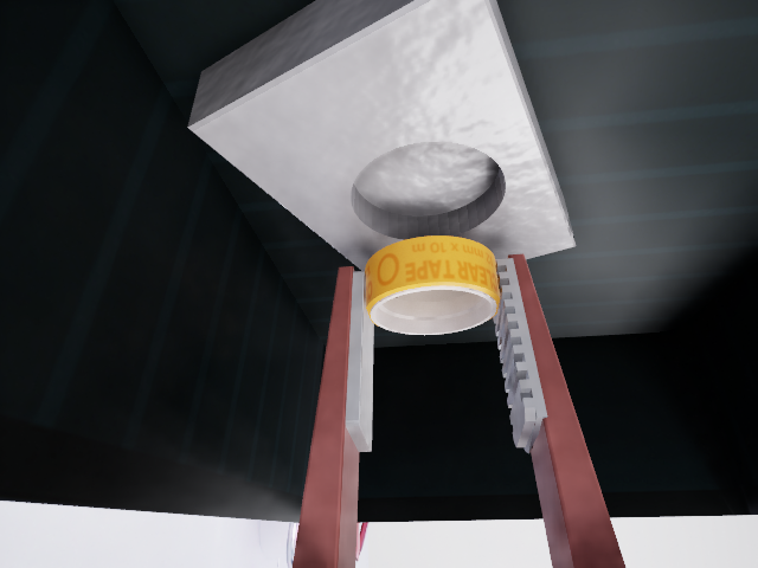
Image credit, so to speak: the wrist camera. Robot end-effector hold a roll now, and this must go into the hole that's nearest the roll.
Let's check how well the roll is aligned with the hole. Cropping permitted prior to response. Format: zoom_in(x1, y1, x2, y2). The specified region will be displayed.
zoom_in(280, 70, 590, 380)
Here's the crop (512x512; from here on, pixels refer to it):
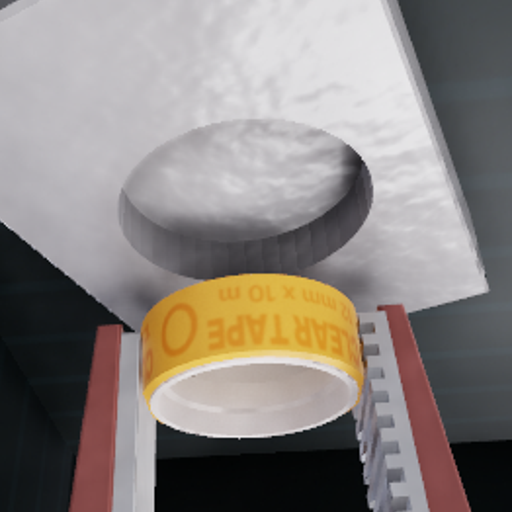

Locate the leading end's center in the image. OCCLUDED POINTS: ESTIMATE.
(247, 325)

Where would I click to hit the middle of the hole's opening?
(243, 212)

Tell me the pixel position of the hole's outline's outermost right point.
(373, 199)

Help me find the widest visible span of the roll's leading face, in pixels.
214 px

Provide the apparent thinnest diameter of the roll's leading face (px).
99 px

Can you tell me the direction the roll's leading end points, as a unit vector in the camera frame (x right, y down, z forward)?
[-0.02, -0.90, 0.43]

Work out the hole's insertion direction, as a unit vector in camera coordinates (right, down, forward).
[-0.01, -0.88, 0.47]

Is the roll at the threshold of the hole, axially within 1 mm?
No

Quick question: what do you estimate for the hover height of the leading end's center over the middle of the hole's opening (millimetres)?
6 mm

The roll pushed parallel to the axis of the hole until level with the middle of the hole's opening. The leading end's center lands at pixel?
(244, 293)

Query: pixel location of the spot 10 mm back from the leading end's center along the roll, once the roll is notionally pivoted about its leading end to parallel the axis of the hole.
(251, 380)

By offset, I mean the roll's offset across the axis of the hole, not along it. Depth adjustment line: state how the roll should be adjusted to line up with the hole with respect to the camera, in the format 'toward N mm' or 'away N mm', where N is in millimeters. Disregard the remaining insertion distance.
toward 21 mm

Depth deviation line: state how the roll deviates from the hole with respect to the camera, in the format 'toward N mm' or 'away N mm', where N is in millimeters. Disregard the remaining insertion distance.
away 21 mm

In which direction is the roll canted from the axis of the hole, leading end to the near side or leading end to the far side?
Near side

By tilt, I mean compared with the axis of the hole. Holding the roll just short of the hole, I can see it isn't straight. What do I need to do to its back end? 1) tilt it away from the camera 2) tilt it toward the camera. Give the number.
2
